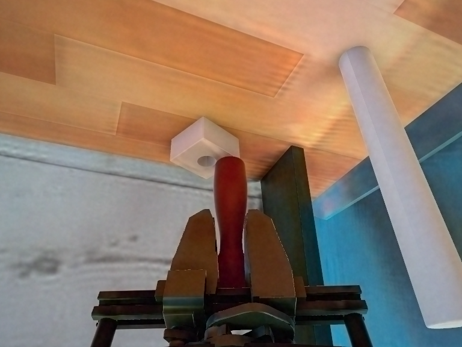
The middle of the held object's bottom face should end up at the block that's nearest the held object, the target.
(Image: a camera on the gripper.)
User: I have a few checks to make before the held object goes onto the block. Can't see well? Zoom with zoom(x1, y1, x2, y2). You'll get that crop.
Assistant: zoom(180, 100, 370, 290)
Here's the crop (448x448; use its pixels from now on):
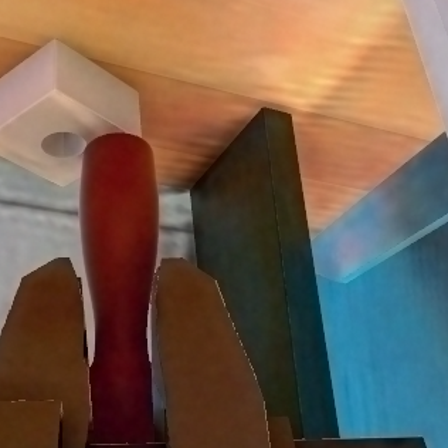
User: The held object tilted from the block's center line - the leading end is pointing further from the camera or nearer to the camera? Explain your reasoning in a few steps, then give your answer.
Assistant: Leading end at (118, 154)
50 mm back along its center line: (121, 347)
If it were straight, that would be at (128, 355)
The difference has a component of 7.6 px nearer to the camera
At about 1.75 px/mm, that's 7.6 / 1.75 = 4.3 mm
Its back end leans asin(4.3 / 50) = 5° that way, so its leading end points further from the camera
Answer: Further
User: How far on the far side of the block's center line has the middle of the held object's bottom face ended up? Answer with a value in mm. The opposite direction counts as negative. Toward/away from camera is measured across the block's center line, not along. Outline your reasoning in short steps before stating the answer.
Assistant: Leading end at (118, 154), block at (59, 143)
Gap along the axis ≈ 6.6 mm
Pushed straight on, it lands at (117, 132)
Its miss has a component of 10.1 px nearer to the camera
Scale that way ≈ 2.37 px/mm
Offset = 10.1 / 2.37 = 4.3 mm
Answer: -4.3
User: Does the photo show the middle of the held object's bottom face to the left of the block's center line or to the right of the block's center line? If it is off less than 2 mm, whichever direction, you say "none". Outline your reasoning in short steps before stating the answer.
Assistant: Leading end at (118, 154), block at (59, 143)
Gap along the axis ≈ 6.6 mm
Pushed straight on, it lands at (117, 132)
Its miss has a component of 57.7 px to the right
Scale that way ≈ 4.04 px/mm
Offset = 57.7 / 4.04 = 14.3 mm
Answer: Right
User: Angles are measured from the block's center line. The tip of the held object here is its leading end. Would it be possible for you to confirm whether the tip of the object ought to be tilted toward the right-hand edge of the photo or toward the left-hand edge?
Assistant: It ought to be tilted toward the left-hand edge.
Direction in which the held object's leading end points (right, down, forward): [-0.01, -0.79, 0.62]
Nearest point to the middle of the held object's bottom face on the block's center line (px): (59, 166)
